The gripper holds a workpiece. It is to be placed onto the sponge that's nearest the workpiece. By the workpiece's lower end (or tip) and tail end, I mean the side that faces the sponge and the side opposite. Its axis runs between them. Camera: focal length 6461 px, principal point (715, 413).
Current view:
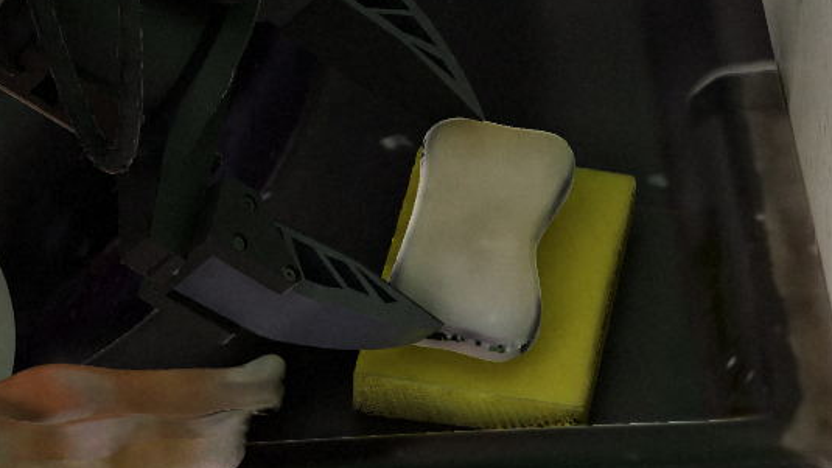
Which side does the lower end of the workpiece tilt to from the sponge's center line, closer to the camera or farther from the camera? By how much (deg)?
farther, 6.3 degrees

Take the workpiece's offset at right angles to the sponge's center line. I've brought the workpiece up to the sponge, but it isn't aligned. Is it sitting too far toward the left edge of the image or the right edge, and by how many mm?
The left edge, 6.8 mm

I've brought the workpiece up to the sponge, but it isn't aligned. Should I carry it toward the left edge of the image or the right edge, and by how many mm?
The right edge, 6.8 mm

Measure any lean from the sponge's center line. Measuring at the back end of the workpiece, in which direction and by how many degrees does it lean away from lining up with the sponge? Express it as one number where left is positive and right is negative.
-3.4°

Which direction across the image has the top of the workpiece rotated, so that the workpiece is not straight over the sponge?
Right

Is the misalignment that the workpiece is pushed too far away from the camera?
No

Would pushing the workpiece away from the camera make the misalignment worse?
No

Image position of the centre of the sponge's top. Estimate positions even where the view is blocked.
(499, 271)

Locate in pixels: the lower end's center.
(477, 254)

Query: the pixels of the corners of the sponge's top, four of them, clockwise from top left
(417, 141), (641, 171), (584, 406), (351, 374)

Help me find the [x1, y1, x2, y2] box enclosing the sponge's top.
[351, 141, 641, 406]

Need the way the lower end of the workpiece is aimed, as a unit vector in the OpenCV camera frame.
[-0.10, 0.63, 0.77]

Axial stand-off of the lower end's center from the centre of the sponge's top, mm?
8.9 mm

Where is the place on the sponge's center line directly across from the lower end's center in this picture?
(499, 250)

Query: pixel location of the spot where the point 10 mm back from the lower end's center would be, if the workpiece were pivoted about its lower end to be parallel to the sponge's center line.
(478, 230)

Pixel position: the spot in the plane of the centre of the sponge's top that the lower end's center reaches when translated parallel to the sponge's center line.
(477, 275)

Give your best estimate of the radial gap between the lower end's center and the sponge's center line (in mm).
7.2 mm
